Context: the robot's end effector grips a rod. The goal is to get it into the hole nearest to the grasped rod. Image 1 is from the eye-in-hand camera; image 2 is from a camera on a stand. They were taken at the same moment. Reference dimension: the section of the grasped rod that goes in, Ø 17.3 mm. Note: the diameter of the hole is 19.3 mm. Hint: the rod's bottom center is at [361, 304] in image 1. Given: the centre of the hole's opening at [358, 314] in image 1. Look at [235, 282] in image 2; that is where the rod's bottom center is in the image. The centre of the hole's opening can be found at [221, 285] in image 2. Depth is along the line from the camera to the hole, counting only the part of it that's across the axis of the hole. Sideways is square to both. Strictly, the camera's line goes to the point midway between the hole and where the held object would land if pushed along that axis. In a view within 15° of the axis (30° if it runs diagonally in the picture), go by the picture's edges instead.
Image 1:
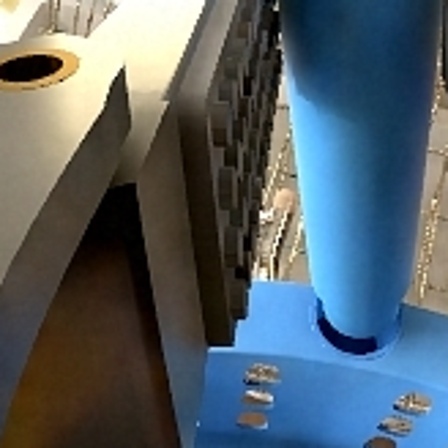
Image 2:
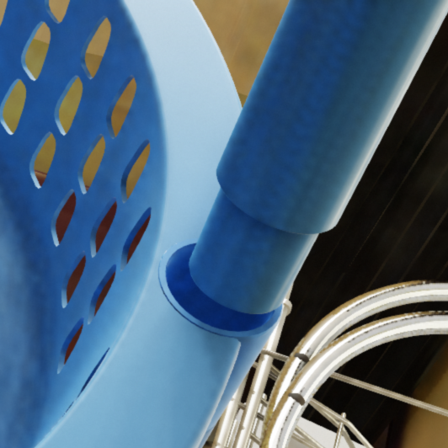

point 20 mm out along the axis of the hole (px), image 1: [375, 282]
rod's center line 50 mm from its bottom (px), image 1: [361, 199]
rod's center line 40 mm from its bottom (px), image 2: [333, 77]
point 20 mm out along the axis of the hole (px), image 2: [264, 202]
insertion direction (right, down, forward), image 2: [-0.30, 0.65, 0.70]
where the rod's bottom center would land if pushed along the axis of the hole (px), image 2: [231, 289]
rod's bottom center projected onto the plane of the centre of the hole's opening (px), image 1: [360, 307]
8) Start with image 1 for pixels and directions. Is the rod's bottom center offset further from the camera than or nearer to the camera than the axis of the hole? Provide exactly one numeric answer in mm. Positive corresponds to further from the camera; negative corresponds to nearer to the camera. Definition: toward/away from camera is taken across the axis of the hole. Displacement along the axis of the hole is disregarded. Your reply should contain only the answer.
1.8
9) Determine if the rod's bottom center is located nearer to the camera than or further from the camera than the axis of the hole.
further
